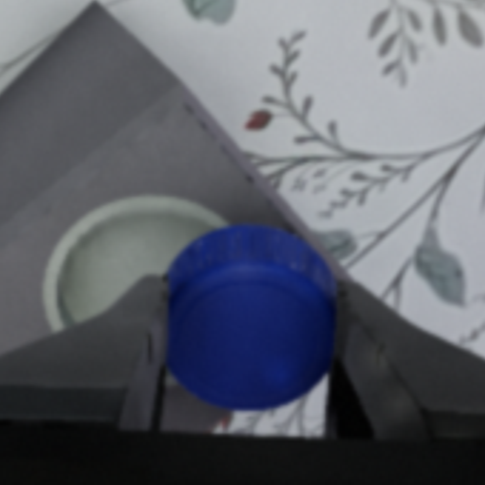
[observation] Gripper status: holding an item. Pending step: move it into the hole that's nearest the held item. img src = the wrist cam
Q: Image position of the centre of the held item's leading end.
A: (248, 301)
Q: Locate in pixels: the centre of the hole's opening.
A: (152, 295)
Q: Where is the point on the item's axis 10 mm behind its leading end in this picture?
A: (248, 334)
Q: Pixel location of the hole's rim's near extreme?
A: (142, 207)
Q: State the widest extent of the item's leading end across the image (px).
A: 177 px
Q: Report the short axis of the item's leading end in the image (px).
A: 149 px
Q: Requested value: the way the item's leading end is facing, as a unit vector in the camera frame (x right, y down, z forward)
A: [0.02, -0.50, 0.87]
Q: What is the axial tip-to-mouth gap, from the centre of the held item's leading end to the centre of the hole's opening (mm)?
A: 12.5 mm
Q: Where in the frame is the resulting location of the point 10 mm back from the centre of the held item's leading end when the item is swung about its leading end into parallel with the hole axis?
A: (253, 330)
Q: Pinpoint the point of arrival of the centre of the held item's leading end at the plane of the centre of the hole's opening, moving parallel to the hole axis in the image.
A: (243, 269)
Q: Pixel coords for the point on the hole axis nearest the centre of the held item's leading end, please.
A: (152, 328)
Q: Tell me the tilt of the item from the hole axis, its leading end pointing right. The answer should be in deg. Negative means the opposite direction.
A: 5
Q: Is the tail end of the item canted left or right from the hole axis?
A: left
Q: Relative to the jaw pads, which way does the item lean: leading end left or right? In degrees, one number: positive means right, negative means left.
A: 1
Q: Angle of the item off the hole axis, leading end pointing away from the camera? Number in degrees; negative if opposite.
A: -4
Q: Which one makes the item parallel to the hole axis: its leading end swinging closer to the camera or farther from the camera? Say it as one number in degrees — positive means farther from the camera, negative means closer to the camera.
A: 4
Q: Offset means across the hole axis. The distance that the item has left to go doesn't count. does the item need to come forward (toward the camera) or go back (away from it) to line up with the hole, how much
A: back, 3.5 mm
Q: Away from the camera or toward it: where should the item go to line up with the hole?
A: Away from it
